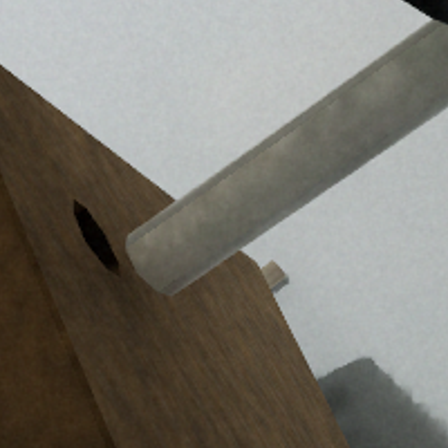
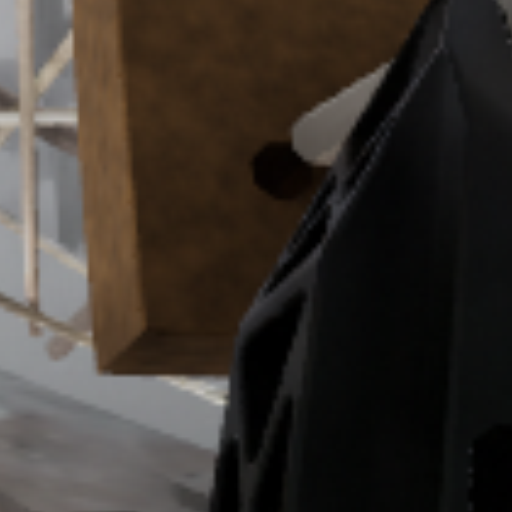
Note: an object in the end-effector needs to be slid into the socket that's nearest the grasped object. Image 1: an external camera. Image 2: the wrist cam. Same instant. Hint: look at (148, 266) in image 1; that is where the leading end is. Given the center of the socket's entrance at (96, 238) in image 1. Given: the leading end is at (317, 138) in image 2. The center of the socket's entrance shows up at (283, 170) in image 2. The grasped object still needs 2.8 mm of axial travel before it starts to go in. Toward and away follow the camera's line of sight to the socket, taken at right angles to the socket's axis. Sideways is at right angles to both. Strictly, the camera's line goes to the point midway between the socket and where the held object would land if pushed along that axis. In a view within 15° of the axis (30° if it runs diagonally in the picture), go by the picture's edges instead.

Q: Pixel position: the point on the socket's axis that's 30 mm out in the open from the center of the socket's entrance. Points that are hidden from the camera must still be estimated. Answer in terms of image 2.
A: (397, 58)
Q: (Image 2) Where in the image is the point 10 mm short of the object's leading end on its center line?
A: (352, 118)
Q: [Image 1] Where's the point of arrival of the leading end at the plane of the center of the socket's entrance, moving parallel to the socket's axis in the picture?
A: (124, 279)
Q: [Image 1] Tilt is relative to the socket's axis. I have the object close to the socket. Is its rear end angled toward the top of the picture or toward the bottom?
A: Top
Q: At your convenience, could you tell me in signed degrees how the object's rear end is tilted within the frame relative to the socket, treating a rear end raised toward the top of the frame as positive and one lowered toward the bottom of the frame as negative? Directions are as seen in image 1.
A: +6°
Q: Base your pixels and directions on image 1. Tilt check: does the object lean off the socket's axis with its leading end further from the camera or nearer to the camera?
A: Further
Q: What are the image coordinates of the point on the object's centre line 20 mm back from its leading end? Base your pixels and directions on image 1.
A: (310, 152)
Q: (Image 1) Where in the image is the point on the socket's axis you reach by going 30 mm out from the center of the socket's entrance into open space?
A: (368, 86)
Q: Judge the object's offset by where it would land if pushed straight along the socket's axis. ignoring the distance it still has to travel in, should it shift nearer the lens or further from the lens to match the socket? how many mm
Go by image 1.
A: nearer the lens, 1.3 mm
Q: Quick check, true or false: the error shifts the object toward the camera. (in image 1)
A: False
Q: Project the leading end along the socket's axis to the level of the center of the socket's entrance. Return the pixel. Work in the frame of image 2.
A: (307, 148)
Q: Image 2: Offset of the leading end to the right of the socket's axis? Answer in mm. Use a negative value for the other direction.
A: 0.1
